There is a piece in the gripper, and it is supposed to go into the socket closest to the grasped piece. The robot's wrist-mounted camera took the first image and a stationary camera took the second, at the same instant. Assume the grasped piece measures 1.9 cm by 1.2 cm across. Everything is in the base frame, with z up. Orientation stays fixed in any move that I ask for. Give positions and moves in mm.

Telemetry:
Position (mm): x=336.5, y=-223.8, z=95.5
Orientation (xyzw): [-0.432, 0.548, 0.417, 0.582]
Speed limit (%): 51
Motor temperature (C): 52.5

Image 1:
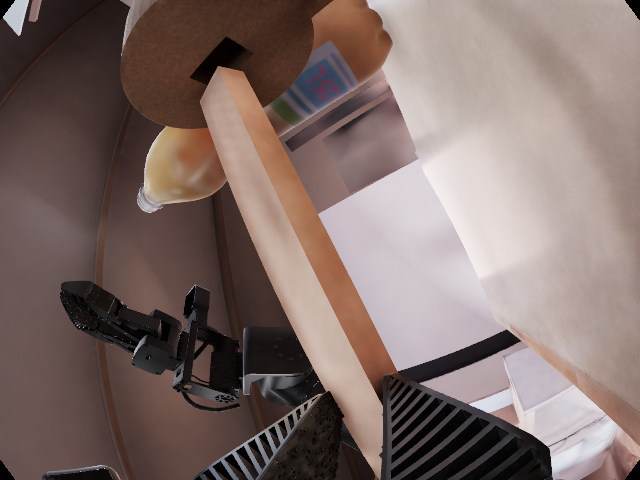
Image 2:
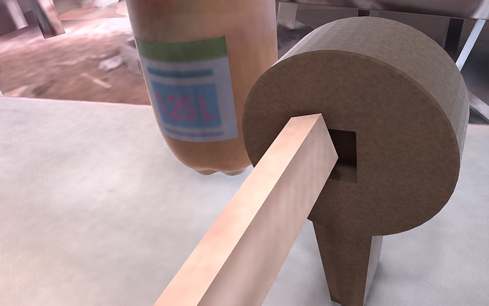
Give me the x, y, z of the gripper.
x=336.5, y=-223.8, z=95.5

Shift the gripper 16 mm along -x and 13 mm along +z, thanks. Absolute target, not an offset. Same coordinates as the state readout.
x=320.5, y=-223.8, z=108.5
